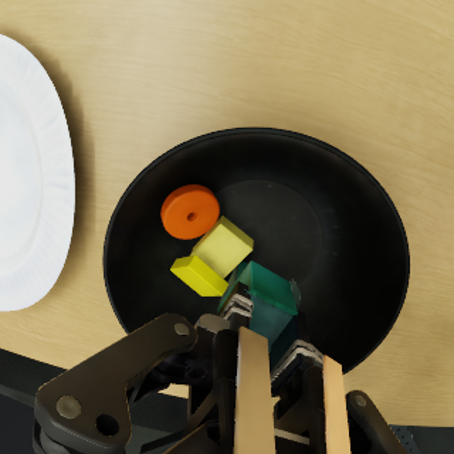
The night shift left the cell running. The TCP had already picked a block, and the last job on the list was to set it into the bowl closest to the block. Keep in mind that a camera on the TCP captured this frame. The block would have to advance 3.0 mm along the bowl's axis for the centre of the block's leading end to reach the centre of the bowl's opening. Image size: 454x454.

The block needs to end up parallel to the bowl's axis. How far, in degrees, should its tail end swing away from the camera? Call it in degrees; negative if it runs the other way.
1

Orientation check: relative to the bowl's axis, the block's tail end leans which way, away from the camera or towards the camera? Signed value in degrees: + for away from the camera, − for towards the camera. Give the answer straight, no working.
-1

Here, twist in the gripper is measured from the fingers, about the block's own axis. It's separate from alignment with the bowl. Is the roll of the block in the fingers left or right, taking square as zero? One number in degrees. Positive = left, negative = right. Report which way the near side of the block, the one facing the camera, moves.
-3

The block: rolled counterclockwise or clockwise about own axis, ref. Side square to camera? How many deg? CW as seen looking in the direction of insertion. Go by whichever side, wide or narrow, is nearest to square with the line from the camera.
Clockwise, 35 deg

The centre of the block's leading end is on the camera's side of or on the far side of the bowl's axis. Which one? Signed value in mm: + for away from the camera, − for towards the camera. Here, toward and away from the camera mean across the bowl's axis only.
0

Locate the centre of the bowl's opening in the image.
[255, 292]

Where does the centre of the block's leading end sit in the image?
[255, 294]

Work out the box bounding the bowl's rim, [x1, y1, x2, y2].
[107, 133, 405, 395]

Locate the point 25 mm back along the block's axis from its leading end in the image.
[256, 322]

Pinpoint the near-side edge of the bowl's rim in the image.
[263, 132]

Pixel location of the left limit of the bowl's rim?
[108, 286]

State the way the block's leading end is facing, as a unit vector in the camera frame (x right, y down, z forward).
[-0.08, -0.50, 0.86]

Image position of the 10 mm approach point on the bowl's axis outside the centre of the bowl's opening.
[255, 302]

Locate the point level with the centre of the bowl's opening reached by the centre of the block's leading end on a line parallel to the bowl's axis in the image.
[255, 291]

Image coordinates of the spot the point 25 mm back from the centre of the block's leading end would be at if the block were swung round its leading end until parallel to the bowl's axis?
[254, 323]
